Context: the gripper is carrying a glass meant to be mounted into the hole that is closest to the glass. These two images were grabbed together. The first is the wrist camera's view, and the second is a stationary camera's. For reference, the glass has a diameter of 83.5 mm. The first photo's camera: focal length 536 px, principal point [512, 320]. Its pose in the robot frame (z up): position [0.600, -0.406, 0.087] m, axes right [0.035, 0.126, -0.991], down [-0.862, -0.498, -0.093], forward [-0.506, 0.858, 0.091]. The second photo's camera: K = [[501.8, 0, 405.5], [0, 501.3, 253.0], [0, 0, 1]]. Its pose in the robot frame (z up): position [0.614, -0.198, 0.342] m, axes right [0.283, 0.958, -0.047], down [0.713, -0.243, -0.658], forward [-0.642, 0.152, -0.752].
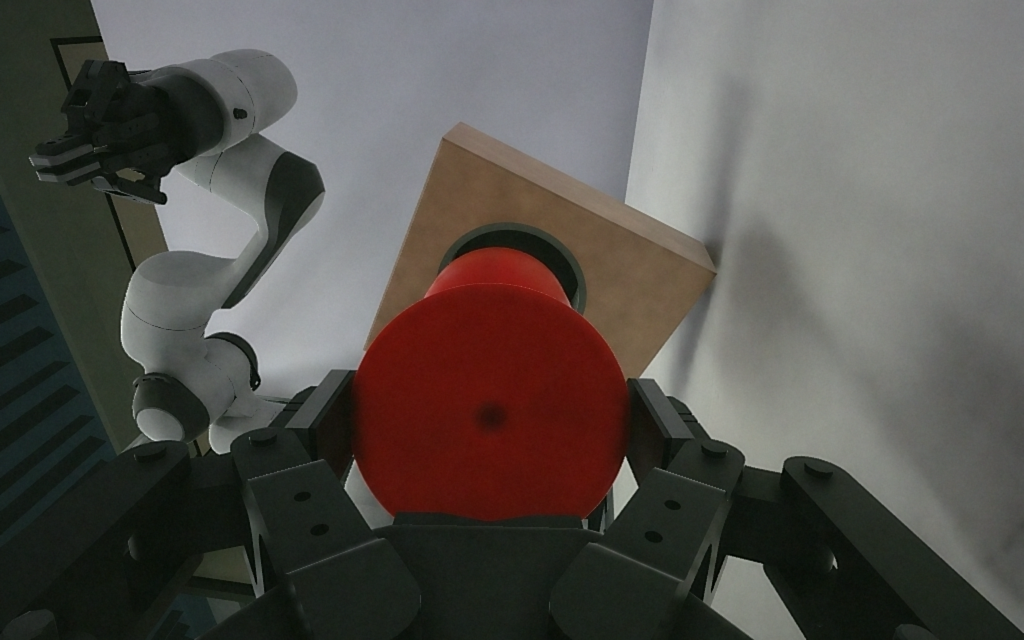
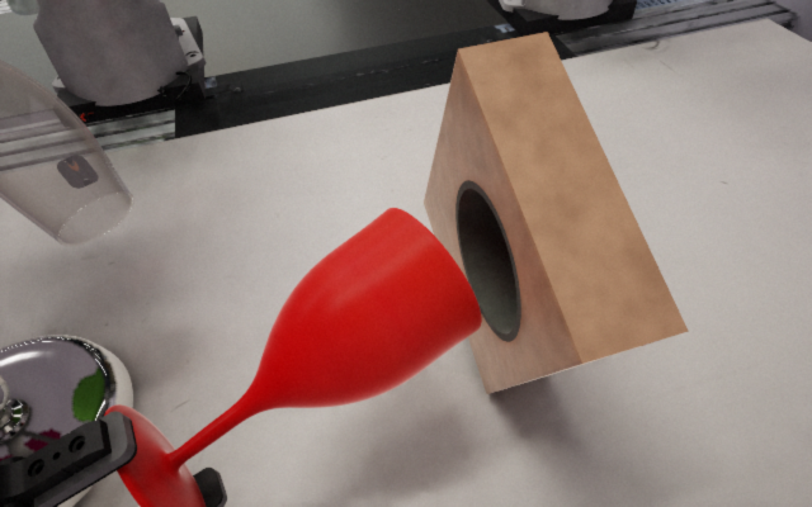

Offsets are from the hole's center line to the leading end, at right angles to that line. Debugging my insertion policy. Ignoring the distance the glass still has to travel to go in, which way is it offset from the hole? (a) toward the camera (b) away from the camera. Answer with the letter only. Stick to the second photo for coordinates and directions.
a
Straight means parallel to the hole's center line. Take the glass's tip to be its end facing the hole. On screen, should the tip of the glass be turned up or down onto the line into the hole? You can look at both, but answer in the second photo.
down
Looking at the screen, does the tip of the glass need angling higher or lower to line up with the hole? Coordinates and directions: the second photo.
Lower
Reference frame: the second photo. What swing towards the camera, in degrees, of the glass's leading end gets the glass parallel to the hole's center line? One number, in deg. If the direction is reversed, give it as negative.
+7
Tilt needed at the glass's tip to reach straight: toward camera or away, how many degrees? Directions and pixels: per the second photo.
Toward, 7°
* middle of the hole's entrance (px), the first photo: [510, 294]
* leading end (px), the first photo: [496, 320]
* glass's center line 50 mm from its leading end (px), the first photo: [495, 337]
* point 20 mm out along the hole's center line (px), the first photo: [505, 310]
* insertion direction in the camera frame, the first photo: [0.13, -0.50, 0.86]
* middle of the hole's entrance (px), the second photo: [484, 261]
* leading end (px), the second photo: [430, 270]
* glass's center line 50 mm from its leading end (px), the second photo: [358, 324]
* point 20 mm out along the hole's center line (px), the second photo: [451, 270]
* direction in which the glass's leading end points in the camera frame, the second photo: [0.78, -0.56, 0.28]
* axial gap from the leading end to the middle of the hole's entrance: 32.1 mm
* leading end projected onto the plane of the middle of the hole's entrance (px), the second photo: [484, 256]
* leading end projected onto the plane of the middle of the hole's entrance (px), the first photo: [504, 295]
